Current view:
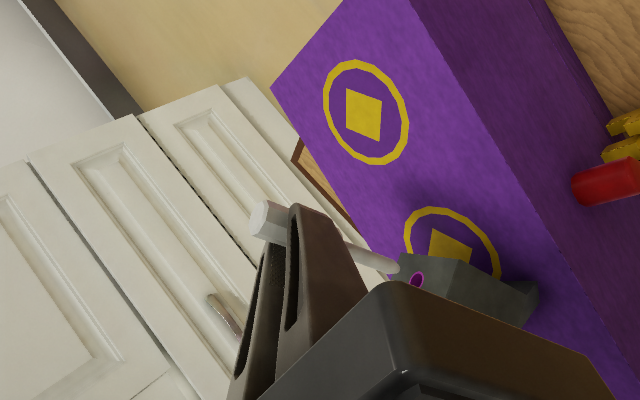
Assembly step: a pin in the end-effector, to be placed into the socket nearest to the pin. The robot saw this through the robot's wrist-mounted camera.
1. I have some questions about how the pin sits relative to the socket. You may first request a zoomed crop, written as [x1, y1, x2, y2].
[300, 170, 490, 360]
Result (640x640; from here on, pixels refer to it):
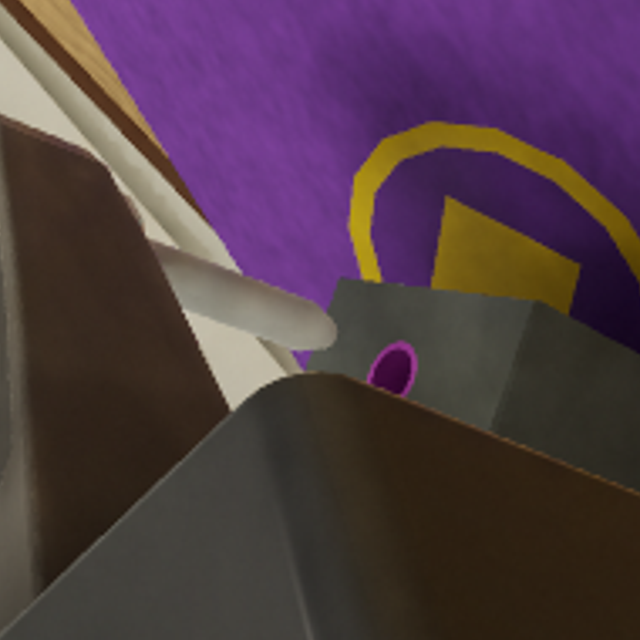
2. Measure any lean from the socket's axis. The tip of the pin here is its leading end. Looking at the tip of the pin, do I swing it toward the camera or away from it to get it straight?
Toward
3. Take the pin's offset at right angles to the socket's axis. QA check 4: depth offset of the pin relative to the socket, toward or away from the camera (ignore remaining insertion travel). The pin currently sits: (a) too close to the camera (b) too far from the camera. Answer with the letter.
a
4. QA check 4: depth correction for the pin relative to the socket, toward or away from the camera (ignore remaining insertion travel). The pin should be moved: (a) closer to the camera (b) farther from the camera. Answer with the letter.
b
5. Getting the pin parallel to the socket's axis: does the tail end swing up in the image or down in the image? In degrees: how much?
up, 5°
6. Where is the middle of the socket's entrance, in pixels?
(391, 376)
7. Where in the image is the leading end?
(329, 335)
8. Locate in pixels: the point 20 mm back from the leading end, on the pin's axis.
(195, 285)
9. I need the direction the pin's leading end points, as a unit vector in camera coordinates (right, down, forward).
[0.82, 0.35, 0.46]
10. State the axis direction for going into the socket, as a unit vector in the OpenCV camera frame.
[0.83, 0.44, 0.35]
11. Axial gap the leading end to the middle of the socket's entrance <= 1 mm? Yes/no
no
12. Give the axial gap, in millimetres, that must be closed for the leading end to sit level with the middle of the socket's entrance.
18.3 mm
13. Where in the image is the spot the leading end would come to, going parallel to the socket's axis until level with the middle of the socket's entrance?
(445, 393)
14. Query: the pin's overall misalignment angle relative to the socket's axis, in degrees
8°
